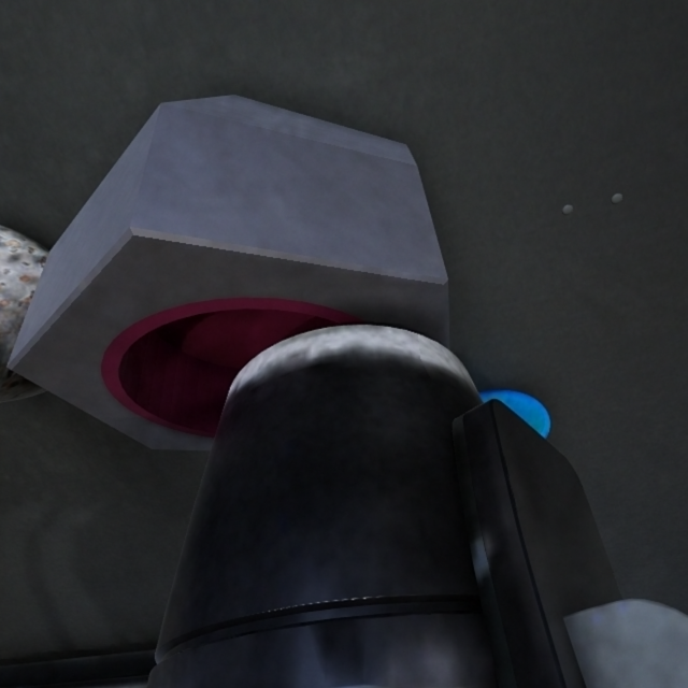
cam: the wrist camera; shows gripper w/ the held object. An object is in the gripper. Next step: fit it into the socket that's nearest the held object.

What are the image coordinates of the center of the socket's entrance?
(261, 387)
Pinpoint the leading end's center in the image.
(350, 408)
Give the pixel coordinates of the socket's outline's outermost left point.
(126, 394)
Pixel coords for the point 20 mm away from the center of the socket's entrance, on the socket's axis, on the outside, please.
(259, 477)
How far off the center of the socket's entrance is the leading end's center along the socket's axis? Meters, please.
0.0081 m
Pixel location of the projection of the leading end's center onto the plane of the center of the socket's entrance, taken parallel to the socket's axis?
(347, 374)
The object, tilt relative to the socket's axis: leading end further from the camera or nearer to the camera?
further
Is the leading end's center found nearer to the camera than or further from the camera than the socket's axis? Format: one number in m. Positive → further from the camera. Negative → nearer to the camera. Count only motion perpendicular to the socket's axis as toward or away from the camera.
-0.0043
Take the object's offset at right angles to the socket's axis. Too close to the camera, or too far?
Too close.
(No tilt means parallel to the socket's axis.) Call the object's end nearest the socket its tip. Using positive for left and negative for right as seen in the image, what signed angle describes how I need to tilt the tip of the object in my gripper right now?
2.3°
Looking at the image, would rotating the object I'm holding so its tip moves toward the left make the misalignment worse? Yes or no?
No
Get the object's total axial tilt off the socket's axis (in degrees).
10.5°
